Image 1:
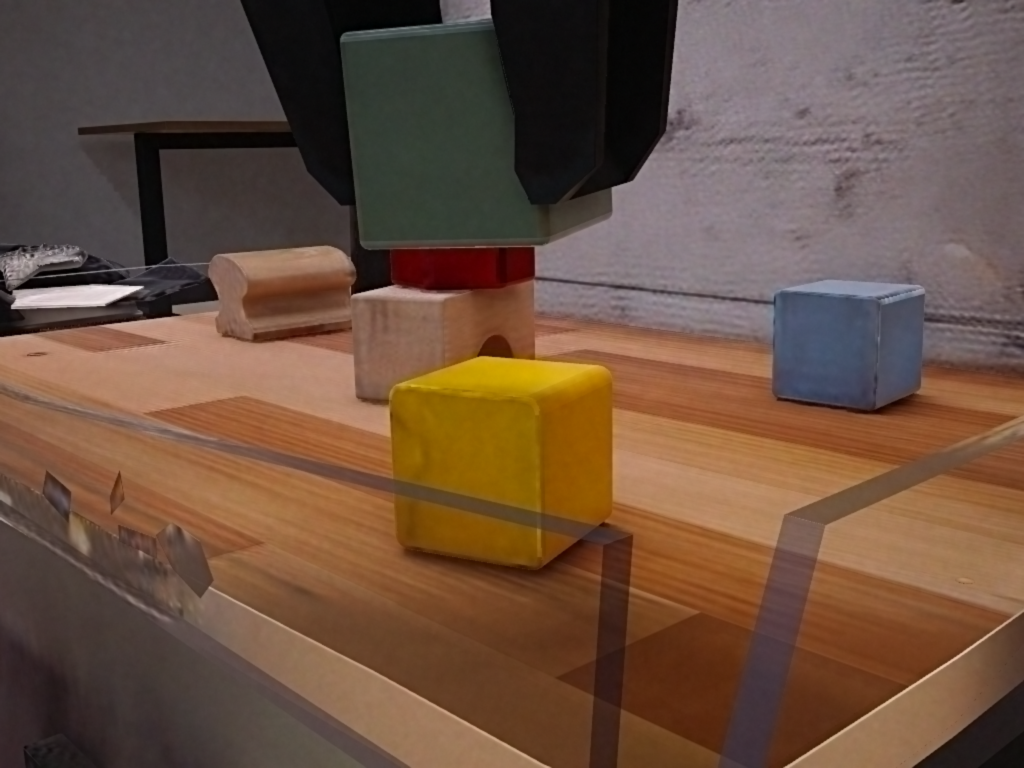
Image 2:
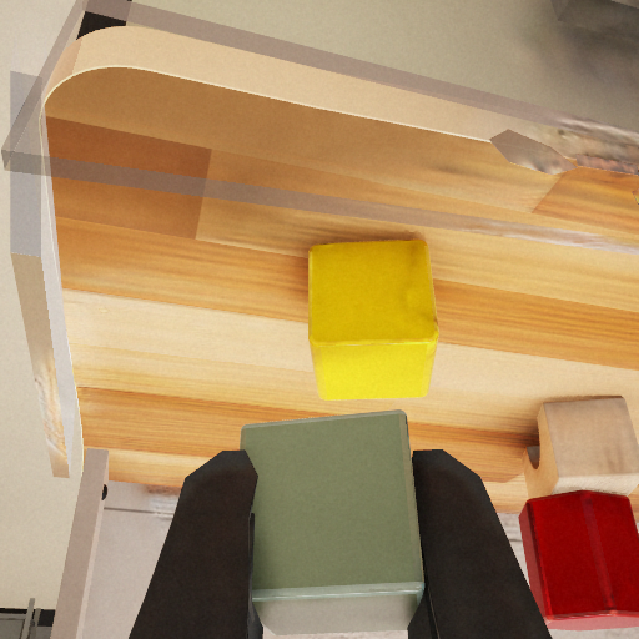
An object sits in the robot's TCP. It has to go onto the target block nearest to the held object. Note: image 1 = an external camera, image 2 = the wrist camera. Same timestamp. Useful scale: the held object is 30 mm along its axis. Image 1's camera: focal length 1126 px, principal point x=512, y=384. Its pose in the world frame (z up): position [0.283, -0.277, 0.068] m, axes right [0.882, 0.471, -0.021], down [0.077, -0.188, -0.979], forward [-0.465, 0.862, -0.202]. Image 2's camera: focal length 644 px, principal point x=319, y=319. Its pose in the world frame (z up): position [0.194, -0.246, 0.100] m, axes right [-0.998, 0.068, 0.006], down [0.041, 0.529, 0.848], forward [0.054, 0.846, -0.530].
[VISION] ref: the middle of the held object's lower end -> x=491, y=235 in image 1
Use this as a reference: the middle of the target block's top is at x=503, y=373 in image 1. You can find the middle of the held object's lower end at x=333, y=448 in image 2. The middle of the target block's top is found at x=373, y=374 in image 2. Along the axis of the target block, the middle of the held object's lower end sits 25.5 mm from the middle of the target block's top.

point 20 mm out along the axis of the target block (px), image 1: x=500, y=258
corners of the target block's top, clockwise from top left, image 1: x=387, y=383, x=475, y=354, x=611, y=364, x=536, y=397
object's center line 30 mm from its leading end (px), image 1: x=478, y=27
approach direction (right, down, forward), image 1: [0.02, 0.98, 0.20]
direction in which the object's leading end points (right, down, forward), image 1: [0.06, 0.96, 0.26]
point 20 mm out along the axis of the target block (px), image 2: x=378, y=454
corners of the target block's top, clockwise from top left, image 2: x=310, y=346, x=438, y=341, x=428, y=398, x=319, y=402
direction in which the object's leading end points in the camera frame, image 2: [-0.01, -0.81, 0.59]
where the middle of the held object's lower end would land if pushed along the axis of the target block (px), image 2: x=331, y=334
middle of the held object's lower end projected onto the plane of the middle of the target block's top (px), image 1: x=495, y=400
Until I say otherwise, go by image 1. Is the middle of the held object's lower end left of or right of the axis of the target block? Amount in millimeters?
left, 1.3 mm
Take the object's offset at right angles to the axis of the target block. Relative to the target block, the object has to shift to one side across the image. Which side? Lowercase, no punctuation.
right
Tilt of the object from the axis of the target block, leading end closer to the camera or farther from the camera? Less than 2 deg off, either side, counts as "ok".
farther
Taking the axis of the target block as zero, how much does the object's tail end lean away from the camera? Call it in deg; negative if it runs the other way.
-3
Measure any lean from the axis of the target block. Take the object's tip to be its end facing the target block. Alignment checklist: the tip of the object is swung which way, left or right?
right
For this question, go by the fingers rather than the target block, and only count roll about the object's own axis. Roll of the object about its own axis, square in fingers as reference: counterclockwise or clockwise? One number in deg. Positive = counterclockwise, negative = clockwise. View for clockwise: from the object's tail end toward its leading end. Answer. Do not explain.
9
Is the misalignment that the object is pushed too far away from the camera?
No
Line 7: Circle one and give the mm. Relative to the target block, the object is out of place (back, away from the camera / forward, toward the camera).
Forward, toward the camera, 21.4 mm
